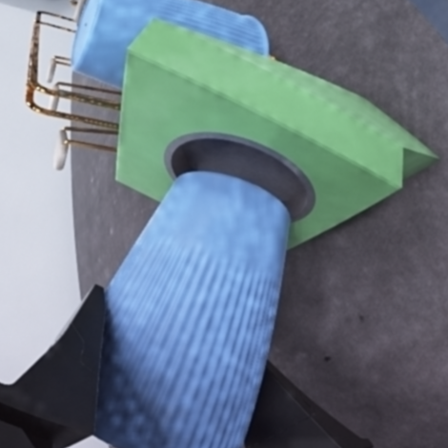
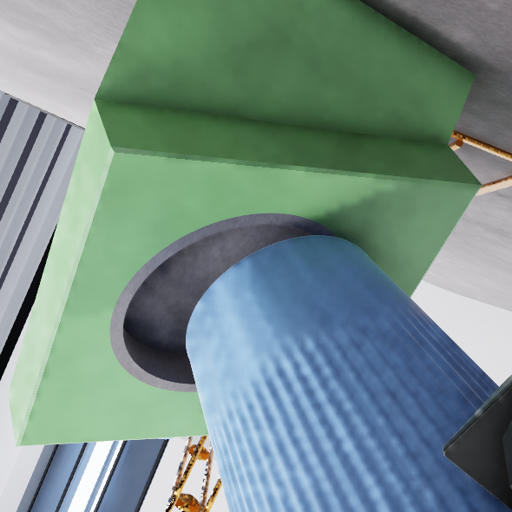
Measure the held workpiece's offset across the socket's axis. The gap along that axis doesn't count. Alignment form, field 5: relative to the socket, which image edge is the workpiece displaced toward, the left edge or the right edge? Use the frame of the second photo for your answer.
Right edge
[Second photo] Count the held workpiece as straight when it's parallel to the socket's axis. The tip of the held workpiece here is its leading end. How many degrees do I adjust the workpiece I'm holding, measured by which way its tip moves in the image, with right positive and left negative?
3°
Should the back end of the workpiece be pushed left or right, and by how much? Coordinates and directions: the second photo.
Left, 3°
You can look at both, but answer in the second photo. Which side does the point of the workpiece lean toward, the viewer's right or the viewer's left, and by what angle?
The viewer's left, 3°
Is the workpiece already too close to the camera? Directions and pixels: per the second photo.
No
